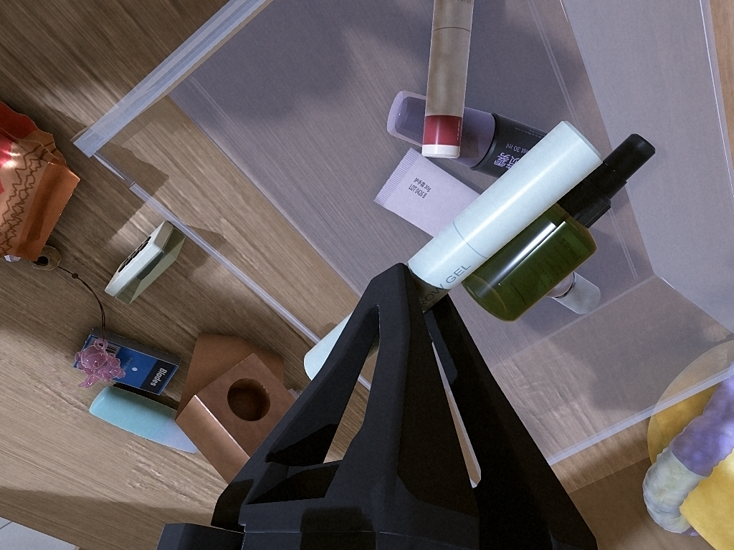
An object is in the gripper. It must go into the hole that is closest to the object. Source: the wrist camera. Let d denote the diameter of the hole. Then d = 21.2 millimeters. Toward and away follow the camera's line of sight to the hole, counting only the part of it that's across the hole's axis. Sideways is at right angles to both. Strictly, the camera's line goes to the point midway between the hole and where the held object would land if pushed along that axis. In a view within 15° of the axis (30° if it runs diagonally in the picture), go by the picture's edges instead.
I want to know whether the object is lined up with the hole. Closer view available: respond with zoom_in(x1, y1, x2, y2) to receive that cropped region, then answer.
zoom_in(170, 300, 400, 530)
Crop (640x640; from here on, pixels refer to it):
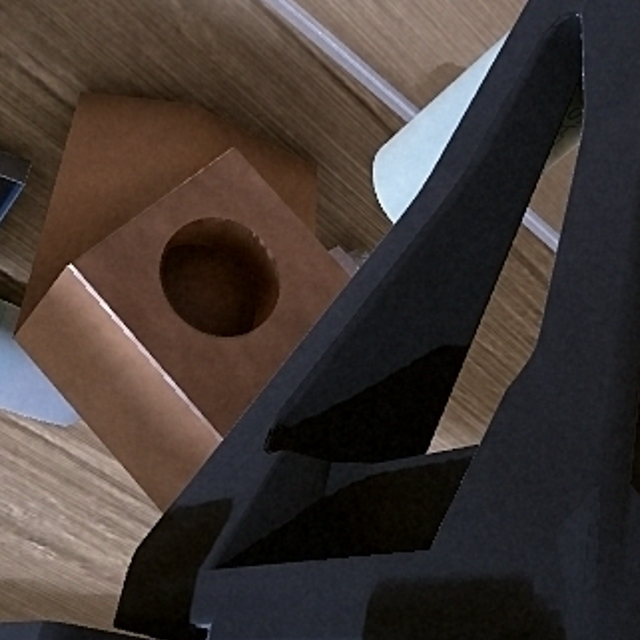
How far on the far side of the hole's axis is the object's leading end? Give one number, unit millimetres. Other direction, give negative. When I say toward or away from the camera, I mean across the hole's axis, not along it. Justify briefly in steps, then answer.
Leading end at (421, 194), hole at (221, 275)
Gap along the axis ≈ 60.5 mm
Pushed straight in, it lands at (233, 374)
Its miss has a component of 61.2 px towards the camera
Scale that way ≈ 5.57 px/mm
Offset = 61.2 / 5.57 = 11.0 mm
So: -11.0
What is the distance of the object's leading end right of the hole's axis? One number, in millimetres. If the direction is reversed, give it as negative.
12.7
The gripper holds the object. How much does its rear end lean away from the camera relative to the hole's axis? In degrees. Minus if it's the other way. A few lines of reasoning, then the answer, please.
If it were straight, the object would be seen about 42° from end-on
It's seen about 50° from end-on
Its rear end leans 50 - 42 = 8° away from the camera, so its leading end points towards the camera
So: 8
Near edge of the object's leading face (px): (393, 227)
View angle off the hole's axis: 34 degrees
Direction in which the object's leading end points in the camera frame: [-0.64, 0.62, 0.46]
